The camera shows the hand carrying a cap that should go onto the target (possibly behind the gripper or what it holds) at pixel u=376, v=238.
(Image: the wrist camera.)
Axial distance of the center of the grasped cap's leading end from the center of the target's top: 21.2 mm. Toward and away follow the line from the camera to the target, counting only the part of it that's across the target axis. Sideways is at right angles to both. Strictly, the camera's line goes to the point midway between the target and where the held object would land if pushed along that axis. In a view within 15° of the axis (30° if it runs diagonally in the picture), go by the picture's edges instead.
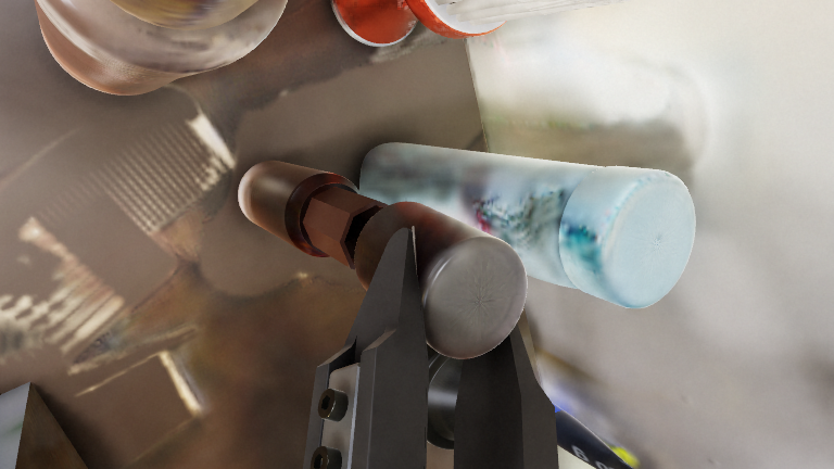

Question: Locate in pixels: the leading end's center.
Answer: (402, 252)
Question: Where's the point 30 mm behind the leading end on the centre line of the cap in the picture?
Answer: (460, 288)
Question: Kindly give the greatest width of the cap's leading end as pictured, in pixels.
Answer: 104 px
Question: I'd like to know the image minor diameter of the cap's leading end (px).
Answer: 89 px
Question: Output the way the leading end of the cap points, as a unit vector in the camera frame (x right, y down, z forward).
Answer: [-0.47, -0.26, 0.84]
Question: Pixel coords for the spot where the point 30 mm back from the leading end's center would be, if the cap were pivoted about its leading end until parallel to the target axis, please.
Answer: (464, 281)
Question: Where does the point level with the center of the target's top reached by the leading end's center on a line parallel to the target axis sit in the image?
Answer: (369, 236)
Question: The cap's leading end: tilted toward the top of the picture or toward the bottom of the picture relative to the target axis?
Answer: up
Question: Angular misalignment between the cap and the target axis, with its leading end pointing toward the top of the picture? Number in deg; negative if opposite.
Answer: 4
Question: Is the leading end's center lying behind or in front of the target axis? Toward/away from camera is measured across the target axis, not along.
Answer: in front
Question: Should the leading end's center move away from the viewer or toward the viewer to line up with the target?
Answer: away
